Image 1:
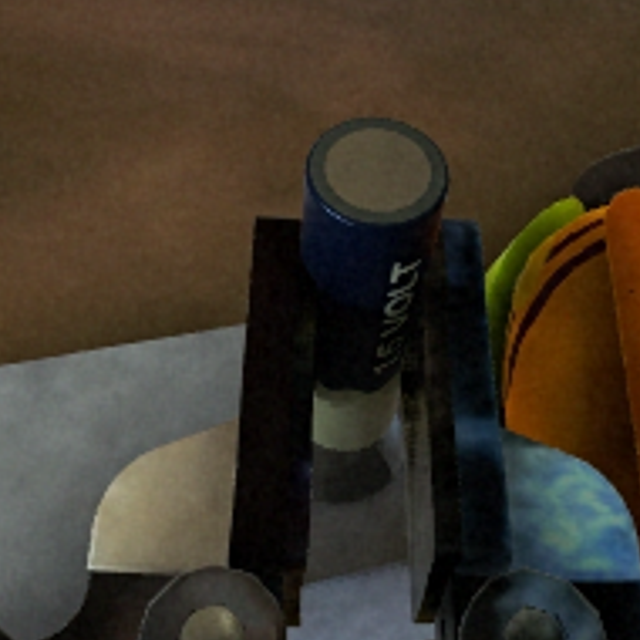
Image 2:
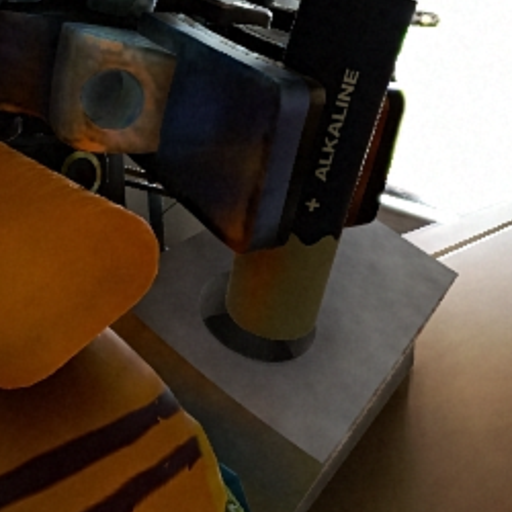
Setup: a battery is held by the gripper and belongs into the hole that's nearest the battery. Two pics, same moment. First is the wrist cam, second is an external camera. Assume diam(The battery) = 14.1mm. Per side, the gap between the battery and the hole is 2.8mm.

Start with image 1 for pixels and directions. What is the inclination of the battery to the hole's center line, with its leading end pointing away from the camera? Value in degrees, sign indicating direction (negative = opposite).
11

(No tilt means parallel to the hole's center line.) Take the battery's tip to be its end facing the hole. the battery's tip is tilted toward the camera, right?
no

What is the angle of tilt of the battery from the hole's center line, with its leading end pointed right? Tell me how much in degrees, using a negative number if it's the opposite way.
0

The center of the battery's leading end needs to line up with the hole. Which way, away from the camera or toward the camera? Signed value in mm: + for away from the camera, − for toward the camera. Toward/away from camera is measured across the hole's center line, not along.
-3.3

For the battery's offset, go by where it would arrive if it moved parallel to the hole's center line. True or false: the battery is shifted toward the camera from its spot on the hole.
False

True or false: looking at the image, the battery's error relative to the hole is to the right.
True

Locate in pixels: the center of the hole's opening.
(332, 437)

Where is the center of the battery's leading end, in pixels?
(343, 405)

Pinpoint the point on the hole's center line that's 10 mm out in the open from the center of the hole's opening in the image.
(338, 390)

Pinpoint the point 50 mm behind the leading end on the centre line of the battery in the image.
(377, 171)

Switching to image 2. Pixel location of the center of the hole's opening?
(258, 313)

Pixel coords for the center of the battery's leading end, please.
(269, 317)

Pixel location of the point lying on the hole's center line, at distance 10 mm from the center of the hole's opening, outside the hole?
(276, 268)

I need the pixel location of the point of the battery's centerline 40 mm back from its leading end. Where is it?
(339, 60)

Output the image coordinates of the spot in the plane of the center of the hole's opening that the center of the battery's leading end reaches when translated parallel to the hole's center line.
(264, 329)

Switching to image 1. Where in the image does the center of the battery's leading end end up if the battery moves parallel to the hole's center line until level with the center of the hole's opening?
(341, 418)

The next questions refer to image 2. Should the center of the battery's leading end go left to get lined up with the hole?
Yes

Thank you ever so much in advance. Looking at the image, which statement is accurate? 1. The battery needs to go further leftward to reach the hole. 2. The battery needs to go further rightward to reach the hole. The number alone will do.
1
